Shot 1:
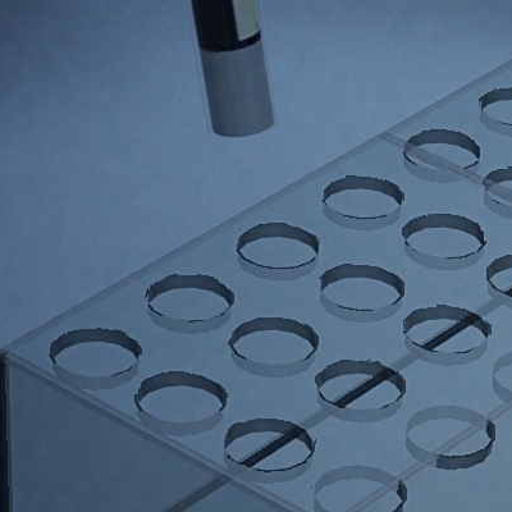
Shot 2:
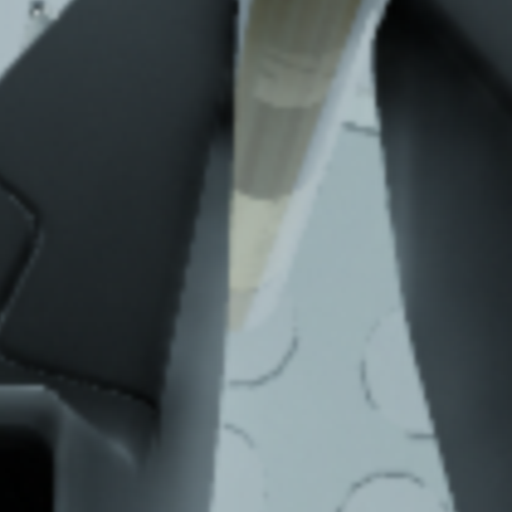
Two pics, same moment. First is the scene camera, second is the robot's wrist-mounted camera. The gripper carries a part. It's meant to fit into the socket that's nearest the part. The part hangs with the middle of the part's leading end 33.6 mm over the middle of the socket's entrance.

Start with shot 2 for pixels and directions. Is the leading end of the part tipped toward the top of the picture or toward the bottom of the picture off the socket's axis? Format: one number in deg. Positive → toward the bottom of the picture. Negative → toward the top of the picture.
12
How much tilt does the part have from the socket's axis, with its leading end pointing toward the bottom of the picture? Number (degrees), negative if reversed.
12
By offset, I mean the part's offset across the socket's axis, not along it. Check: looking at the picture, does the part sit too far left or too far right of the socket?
Too far left
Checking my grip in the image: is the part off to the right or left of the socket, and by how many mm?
Left, 1 mm
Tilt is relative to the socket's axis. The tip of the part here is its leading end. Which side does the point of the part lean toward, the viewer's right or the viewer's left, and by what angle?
The viewer's left, 4°
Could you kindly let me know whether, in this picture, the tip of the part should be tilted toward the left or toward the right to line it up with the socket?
The tip should be tilted toward the right.
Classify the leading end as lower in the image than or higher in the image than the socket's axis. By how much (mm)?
higher, 5 mm
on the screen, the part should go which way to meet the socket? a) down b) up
a
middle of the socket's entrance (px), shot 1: (273, 341)
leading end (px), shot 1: (243, 124)
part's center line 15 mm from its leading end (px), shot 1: (225, 17)
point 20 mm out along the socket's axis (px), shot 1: (275, 218)
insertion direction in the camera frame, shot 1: [-0.07, 0.80, 0.60]
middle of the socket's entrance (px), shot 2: (239, 319)
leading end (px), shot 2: (228, 272)
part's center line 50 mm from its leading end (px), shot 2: (273, 94)
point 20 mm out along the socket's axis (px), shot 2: (240, 325)
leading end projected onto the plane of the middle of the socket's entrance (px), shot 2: (228, 270)
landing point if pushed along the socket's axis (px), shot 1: (241, 335)
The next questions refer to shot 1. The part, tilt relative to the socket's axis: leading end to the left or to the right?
right
